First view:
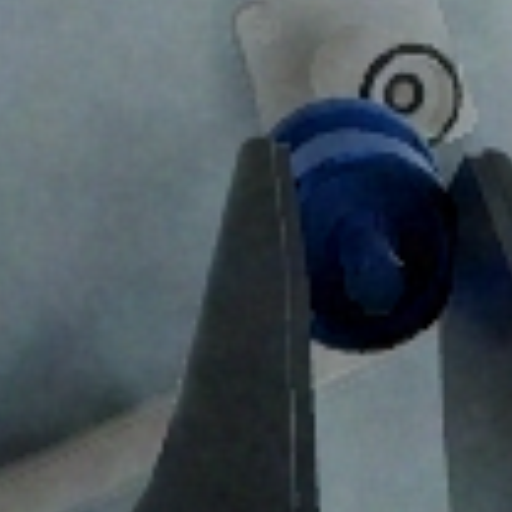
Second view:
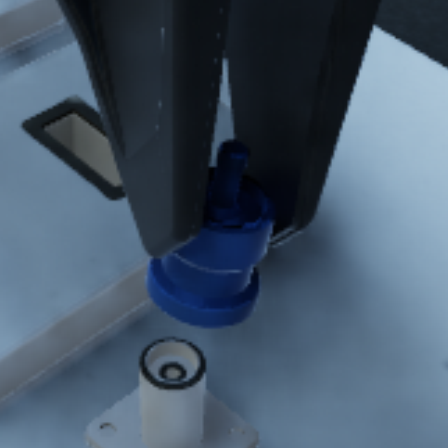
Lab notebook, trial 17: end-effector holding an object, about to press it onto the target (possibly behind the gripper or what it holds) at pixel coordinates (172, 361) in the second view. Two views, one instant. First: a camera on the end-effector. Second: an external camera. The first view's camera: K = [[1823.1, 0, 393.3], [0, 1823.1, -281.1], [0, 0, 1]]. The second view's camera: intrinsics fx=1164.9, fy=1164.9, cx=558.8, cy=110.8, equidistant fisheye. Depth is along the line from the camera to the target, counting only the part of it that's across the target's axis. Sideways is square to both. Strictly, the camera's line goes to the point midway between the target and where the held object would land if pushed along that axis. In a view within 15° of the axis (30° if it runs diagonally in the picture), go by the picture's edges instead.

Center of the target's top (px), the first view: [412, 98]
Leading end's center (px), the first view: [341, 194]
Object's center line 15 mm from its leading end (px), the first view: [364, 253]
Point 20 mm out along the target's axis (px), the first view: [504, 143]
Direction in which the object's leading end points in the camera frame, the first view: [-0.13, 0.00, 0.99]
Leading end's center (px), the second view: [201, 292]
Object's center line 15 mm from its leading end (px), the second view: [222, 197]
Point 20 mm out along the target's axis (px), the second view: [175, 247]
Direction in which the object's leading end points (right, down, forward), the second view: [-0.34, 0.84, 0.43]
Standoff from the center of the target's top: 3.8 mm
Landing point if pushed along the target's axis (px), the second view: [200, 312]
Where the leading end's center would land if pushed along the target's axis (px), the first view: [327, 184]
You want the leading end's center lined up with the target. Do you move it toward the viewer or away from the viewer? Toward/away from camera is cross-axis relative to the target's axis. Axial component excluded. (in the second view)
Toward
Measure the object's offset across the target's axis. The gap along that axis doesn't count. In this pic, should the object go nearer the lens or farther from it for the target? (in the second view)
Nearer
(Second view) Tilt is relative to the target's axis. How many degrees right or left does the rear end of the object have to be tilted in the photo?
7° left.
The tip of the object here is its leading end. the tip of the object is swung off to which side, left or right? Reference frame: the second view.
left
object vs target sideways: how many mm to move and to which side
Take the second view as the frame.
3.3 mm, left
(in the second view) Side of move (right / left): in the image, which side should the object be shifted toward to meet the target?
Left
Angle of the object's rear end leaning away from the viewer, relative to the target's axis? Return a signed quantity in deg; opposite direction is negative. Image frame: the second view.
7
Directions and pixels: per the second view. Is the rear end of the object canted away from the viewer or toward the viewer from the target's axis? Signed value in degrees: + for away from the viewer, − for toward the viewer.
7
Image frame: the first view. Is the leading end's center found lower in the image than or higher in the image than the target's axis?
Lower
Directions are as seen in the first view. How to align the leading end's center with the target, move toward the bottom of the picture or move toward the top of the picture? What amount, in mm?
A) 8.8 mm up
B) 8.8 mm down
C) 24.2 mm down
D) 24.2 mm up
A
